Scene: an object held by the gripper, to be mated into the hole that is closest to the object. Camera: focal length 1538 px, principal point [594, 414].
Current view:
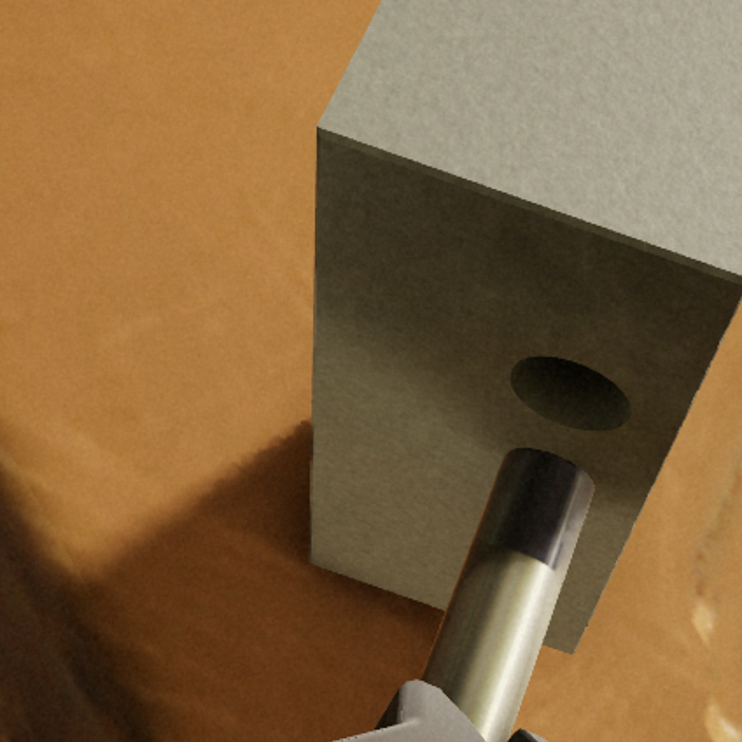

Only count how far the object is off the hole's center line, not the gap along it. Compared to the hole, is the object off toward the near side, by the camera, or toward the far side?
Toward the near side, 3 mm.

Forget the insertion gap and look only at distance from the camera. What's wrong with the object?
Too close to the camera.

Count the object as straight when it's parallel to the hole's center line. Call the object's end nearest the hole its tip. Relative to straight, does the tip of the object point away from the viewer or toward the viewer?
toward

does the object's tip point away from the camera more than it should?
no

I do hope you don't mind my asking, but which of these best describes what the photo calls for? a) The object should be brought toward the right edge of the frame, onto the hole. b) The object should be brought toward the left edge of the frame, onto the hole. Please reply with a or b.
b

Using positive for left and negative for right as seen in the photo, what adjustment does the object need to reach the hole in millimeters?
+1 mm

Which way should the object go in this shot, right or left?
It should go left.
